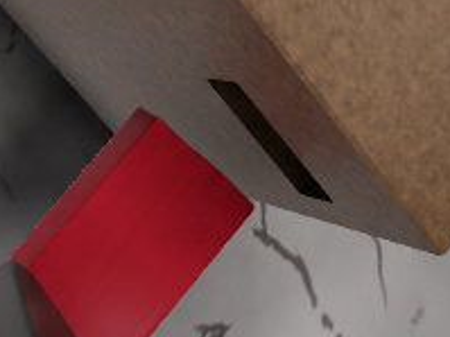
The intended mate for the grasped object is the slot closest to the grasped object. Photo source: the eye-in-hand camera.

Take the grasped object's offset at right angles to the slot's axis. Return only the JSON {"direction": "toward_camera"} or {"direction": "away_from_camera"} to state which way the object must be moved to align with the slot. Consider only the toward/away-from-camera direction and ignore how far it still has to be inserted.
{"direction": "toward_camera"}

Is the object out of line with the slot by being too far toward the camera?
No

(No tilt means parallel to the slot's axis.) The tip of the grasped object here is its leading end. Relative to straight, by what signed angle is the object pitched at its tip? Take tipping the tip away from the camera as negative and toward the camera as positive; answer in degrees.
+10°

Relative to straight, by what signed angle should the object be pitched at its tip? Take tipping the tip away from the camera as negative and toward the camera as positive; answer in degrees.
-10°

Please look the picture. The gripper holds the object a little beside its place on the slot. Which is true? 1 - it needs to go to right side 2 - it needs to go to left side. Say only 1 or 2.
1

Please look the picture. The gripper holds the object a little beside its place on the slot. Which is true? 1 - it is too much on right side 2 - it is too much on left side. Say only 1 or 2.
2

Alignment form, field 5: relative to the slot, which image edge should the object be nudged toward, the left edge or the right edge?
Right edge

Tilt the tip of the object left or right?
Right
